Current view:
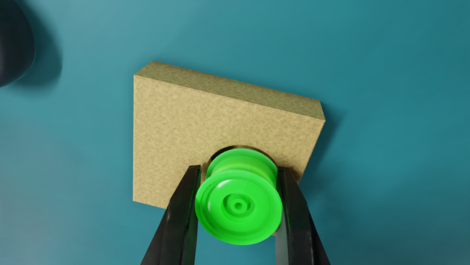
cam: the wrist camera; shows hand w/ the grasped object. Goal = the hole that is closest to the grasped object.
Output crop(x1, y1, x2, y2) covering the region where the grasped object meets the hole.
crop(190, 115, 340, 265)
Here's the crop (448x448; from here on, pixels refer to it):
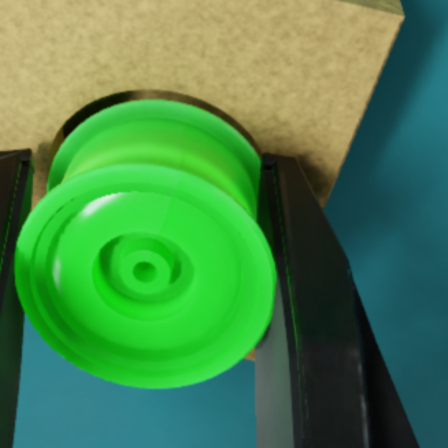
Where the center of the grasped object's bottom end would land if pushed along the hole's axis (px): (161, 186)
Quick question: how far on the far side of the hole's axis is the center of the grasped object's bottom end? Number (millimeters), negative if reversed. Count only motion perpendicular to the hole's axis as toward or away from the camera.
0
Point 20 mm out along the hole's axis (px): (139, 279)
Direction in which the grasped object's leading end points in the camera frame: [0.13, -0.35, 0.93]
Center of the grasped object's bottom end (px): (158, 201)
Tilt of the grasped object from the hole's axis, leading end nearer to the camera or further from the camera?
Further
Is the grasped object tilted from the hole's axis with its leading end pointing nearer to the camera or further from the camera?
Further
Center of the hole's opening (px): (156, 184)
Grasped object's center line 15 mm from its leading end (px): (147, 259)
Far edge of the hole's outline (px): (142, 265)
